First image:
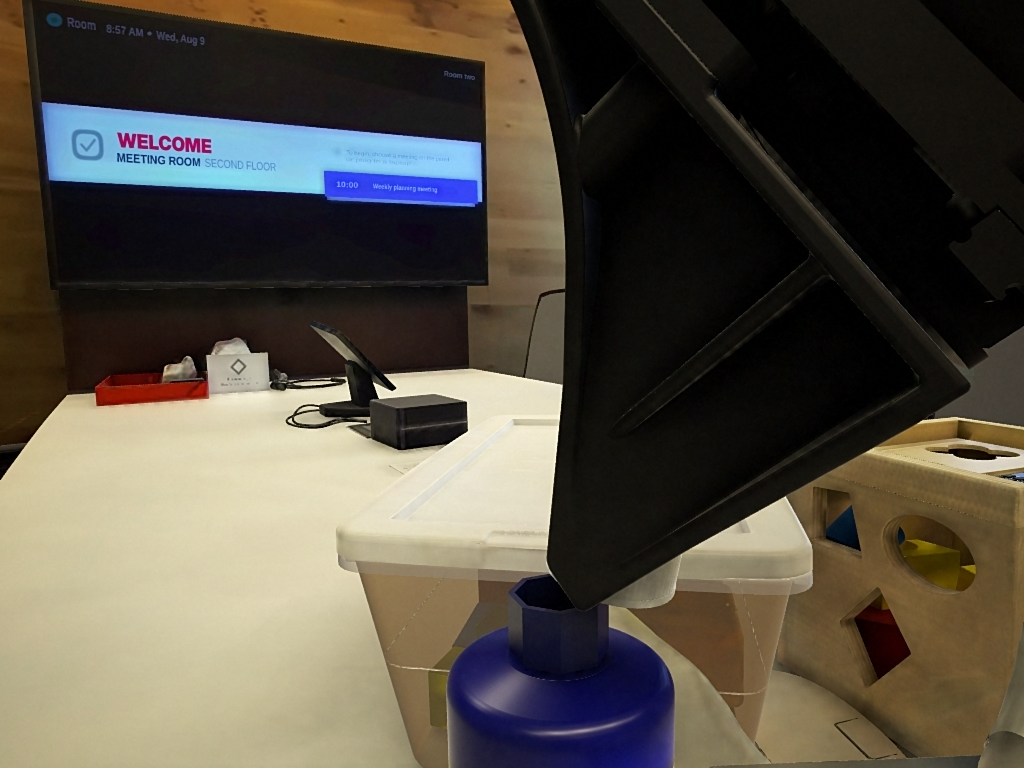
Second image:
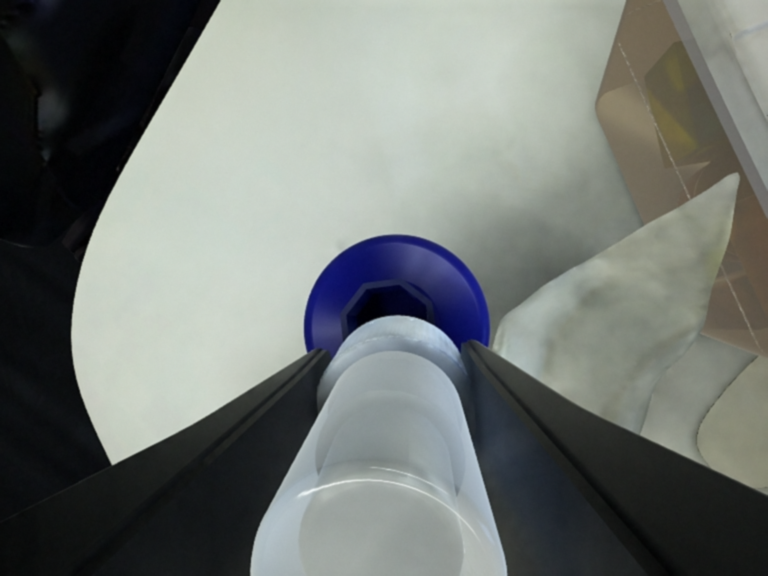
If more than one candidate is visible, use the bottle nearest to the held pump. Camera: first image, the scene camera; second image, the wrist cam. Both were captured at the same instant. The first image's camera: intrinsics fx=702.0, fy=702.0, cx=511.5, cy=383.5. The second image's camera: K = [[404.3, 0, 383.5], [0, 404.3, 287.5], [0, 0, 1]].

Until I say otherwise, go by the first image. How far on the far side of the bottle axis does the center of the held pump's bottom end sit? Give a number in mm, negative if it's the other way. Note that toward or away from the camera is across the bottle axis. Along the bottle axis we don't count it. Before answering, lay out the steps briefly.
Leading end at (609, 575), bottle at (557, 591)
Gap along the axis ≈ 5.0 mm
Pushed straight on, it lands at (609, 597)
Its miss has a component of 4.5 px closer to the camera
Scale that way ≈ 1.88 px/mm
Offset = 4.5 / 1.88 = 2.4 mm
So: -2.4
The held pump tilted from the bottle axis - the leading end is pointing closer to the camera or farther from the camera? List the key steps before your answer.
Leading end at (609, 575)
10 mm back along its center line: (618, 532)
If it were straight, that would be at (609, 530)
The difference has a component of 0.9 px closer to the camera
At about 1.53 px/mm, that's 0.9 / 1.53 = 0.6 mm
Its back end leans asin(0.6 / 10) = 3° that way, so its leading end points farther from the camera
So: Farther
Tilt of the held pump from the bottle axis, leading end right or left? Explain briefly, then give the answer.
Leading end at (609, 575)
10 mm back along its center line: (618, 532)
If it were straight, that would be at (609, 530)
The difference has a component of 8.8 px right
At about 4.74 px/mm, that's 8.8 / 4.74 = 1.9 mm
Its back end leans asin(1.9 / 10) = 11° that way, so its leading end points left
So: Left
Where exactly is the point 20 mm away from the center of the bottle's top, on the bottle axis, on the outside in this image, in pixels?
(556, 503)
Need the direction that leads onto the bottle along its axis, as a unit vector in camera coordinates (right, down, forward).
[0.02, 0.99, 0.11]
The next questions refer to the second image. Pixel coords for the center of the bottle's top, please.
(387, 326)
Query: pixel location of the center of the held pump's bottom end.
(398, 382)
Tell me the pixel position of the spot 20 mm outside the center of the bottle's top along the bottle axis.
(376, 328)
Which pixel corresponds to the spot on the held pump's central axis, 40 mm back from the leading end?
(384, 509)
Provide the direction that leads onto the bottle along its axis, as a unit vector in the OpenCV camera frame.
[0.10, 0.09, 0.99]
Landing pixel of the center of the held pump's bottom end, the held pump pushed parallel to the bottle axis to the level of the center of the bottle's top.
(399, 378)
